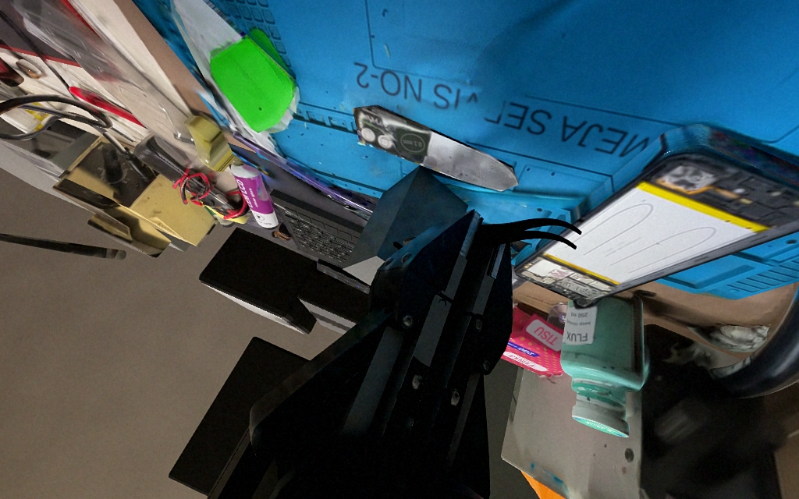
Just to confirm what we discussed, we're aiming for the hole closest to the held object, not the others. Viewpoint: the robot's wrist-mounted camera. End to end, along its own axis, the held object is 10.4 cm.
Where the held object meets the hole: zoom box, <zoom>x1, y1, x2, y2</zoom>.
<zoom>330, 190, 430, 290</zoom>
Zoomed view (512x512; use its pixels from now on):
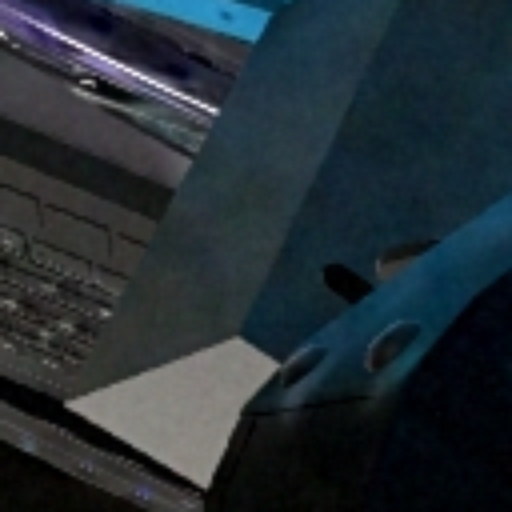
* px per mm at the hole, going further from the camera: 6.3
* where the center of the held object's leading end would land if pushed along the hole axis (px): (348,294)
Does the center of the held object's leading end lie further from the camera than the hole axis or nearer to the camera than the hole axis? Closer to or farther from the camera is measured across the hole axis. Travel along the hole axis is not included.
nearer
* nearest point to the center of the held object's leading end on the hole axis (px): (403,275)
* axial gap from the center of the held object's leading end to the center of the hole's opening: 11 mm
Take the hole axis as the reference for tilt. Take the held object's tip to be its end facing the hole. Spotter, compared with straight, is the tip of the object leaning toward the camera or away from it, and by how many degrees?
Away from the camera, 8°
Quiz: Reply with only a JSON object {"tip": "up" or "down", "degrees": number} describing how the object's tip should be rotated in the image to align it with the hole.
{"tip": "down", "degrees": 7}
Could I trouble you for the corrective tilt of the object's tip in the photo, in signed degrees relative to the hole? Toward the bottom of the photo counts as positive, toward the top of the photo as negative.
+7°
